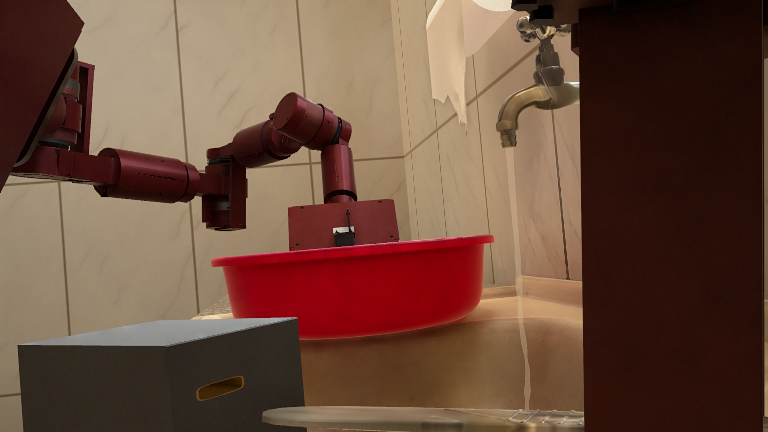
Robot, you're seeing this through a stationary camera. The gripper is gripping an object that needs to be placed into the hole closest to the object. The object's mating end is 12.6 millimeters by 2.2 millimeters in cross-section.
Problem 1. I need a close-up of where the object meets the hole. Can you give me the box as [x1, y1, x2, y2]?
[140, 92, 480, 432]
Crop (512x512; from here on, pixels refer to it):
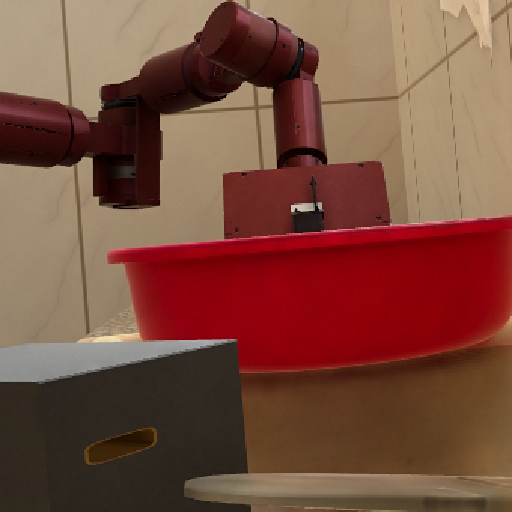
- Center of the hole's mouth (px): (122, 445)
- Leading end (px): (188, 485)
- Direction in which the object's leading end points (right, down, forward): [-0.87, 0.11, 0.49]
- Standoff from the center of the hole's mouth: 15.4 mm
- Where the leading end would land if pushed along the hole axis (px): (110, 479)
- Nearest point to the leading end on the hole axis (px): (199, 449)
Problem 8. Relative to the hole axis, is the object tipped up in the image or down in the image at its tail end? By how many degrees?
2° up
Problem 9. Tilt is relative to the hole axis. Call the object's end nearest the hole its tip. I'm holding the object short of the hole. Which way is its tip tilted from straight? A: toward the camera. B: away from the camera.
A
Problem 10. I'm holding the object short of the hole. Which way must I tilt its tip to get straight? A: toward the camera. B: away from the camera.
B
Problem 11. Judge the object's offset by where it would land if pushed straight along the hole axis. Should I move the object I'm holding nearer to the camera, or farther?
I should move it farther.
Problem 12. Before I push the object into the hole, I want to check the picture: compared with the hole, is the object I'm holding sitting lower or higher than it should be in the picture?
lower
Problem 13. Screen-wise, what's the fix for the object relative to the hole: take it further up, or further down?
Take it further up on the screen.
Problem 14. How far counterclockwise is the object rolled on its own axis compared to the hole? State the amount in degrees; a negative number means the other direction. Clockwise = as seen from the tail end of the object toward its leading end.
-1
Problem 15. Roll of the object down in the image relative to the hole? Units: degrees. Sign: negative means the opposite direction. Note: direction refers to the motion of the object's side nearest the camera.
-1
